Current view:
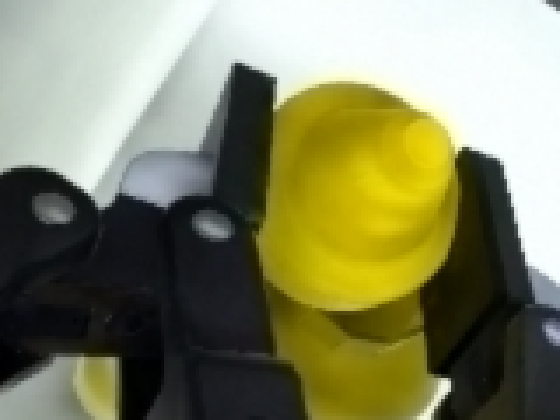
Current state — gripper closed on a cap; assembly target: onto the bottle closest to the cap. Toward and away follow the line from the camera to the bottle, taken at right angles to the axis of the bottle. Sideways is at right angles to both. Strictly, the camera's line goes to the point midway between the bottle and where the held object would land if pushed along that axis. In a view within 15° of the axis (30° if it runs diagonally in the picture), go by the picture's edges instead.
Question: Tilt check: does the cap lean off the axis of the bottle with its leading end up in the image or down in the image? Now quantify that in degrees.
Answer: Up, 6°
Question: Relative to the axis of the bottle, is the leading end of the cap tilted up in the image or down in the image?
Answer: Up
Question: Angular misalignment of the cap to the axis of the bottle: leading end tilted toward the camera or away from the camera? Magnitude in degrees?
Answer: Away, 9°
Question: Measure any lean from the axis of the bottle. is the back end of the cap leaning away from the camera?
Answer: no
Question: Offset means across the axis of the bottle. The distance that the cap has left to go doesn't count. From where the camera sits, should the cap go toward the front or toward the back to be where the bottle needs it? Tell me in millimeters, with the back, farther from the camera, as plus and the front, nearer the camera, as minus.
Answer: +5.7 mm
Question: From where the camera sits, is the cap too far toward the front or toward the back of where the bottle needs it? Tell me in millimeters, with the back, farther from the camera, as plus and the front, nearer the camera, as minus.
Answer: -5.7 mm
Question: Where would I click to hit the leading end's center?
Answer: [336, 204]
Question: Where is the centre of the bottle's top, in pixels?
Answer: [375, 263]
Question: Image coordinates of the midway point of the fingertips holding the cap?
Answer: [350, 148]
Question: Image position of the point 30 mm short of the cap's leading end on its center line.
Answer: [411, 153]
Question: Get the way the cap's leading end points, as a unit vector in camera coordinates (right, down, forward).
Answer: [-0.34, 0.34, 0.88]
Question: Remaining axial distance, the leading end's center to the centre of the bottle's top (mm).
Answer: 11.8 mm
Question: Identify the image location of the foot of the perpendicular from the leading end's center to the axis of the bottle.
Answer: [404, 241]
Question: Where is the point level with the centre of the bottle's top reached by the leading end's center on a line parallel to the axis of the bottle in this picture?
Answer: [311, 229]
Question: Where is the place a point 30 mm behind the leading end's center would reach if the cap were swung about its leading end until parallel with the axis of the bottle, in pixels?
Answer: [418, 122]
